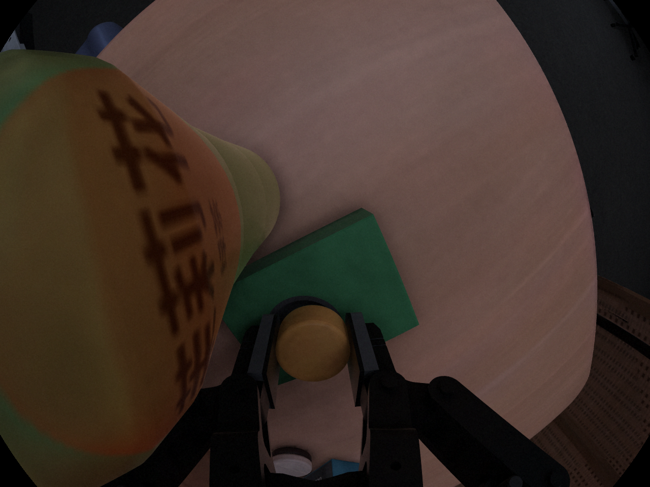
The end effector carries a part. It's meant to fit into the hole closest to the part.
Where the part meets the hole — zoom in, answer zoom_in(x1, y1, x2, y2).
zoom_in(250, 230, 400, 380)
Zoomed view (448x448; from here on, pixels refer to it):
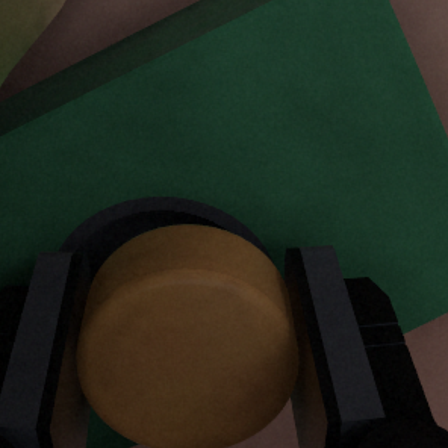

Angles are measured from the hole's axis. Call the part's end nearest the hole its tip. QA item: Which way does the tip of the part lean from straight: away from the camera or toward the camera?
The tip leans 5° away from the camera.

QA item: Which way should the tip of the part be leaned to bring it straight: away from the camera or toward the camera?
The tip should be leaned 5° toward the camera.

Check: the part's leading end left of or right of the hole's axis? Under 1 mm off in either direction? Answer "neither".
right

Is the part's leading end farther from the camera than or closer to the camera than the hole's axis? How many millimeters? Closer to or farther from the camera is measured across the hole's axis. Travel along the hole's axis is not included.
8.2 mm closer
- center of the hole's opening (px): [163, 300]
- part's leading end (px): [188, 313]
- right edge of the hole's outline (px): [265, 300]
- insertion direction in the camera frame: [-0.05, -0.24, 0.97]

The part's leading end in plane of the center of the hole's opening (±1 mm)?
no
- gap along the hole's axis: 16.3 mm
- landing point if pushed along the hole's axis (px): [187, 261]
